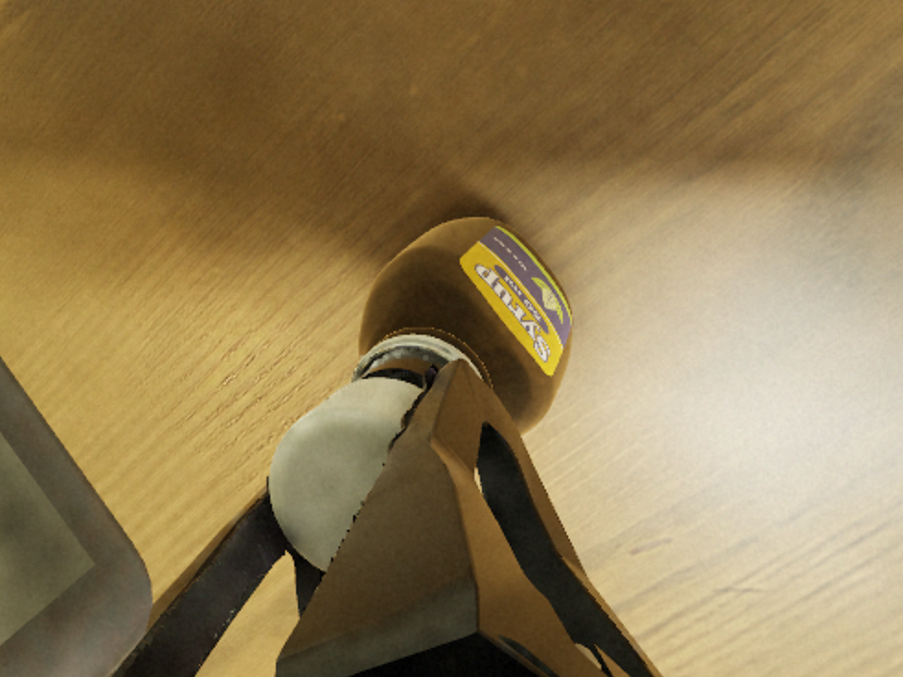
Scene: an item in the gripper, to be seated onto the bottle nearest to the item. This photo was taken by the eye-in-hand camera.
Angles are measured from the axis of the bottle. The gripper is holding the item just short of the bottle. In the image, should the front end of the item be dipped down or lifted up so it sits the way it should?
up
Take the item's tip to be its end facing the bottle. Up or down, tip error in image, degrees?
Down 4°
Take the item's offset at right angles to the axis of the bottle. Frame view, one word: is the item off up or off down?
up
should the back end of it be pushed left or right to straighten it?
right
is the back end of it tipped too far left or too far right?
left
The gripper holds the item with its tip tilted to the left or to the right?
The tip is tilted to the right.
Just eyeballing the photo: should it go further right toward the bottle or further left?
It should go further left.
